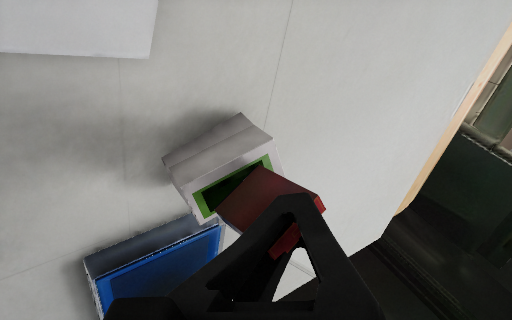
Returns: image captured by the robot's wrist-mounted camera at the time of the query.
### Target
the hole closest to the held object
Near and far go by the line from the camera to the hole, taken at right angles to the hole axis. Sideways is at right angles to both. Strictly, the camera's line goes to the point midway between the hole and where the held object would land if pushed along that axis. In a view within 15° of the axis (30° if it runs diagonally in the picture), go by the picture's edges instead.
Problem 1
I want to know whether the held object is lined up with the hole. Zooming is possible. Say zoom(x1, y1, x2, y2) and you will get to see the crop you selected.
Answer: zoom(160, 110, 340, 290)
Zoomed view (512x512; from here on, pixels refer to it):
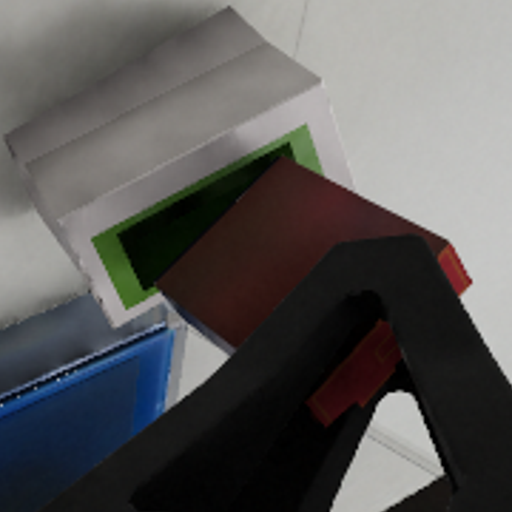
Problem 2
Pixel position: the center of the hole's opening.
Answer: x=216, y=216
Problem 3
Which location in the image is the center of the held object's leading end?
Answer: x=229, y=234
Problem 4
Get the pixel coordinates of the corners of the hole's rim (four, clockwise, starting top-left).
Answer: x=116, y=233, x=289, y=140, x=309, y=200, x=143, y=292
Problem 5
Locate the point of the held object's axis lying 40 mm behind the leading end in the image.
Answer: x=379, y=331
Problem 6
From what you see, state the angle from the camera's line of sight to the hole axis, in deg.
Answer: 35°
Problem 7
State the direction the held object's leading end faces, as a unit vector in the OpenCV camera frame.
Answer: [-0.59, -0.29, 0.75]
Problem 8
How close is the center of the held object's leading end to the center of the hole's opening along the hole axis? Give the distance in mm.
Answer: 7.4 mm
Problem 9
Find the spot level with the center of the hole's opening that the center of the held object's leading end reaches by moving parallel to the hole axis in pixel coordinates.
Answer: x=212, y=216
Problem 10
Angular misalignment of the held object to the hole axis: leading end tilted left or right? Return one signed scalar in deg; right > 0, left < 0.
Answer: -10
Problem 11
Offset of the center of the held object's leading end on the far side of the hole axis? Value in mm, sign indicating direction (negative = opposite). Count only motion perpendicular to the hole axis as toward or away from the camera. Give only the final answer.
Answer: -0.6
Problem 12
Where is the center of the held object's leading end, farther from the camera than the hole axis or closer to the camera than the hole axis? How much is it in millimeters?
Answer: Closer, 0.6 mm
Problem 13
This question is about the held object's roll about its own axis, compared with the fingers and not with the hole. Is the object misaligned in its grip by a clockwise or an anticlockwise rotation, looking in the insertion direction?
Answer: Anticlockwise
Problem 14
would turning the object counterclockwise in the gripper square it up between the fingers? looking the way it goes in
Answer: no
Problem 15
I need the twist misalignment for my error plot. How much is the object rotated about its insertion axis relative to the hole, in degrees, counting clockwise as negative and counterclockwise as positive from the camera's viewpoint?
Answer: 12°
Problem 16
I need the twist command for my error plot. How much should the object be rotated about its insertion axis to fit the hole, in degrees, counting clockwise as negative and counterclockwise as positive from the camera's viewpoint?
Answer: -12°
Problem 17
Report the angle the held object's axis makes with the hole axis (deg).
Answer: 11°
